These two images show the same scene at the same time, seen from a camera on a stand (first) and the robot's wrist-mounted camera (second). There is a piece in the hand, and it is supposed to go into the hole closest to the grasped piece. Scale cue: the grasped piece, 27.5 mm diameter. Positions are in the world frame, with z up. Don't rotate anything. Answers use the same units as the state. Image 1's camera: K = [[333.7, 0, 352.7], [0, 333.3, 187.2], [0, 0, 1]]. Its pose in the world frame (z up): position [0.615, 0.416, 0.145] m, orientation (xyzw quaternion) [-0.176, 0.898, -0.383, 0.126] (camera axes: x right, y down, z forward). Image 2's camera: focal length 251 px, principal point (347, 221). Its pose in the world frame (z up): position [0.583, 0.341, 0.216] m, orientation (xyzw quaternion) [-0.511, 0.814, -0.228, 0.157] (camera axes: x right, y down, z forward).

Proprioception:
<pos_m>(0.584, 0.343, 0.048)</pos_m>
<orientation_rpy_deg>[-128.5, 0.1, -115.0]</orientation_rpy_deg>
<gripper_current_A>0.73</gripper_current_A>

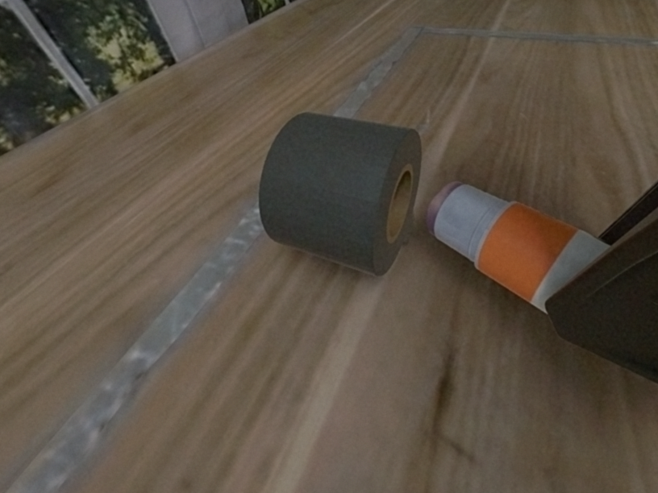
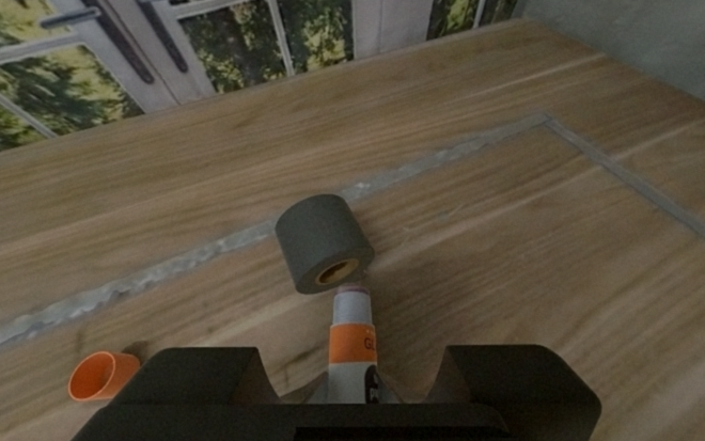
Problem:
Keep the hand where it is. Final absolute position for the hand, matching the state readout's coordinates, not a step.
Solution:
(0.584, 0.343, 0.048)
